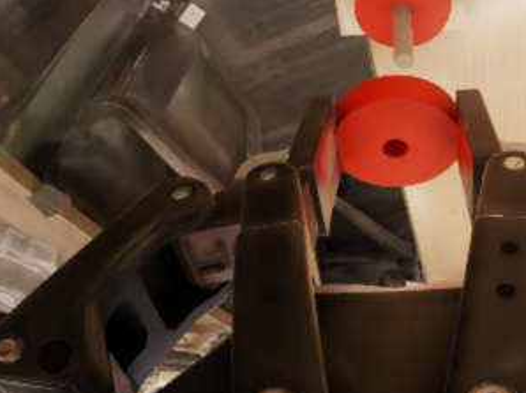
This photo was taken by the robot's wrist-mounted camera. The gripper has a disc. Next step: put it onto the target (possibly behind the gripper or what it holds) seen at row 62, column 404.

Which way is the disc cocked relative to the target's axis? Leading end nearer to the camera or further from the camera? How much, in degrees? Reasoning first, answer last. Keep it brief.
If it were straight, the disc would be seen about 45° from end-on
It's seen about 45° from end-on
Its tail end leans 45 - 45 = 0°
Final answer: 0°

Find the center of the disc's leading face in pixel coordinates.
(396, 121)

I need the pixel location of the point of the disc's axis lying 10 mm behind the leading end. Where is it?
(397, 147)

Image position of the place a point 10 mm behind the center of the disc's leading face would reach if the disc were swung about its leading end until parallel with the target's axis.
(397, 146)

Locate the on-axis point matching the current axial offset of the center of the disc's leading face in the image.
(408, 124)

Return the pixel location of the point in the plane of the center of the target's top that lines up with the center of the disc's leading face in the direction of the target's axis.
(393, 59)
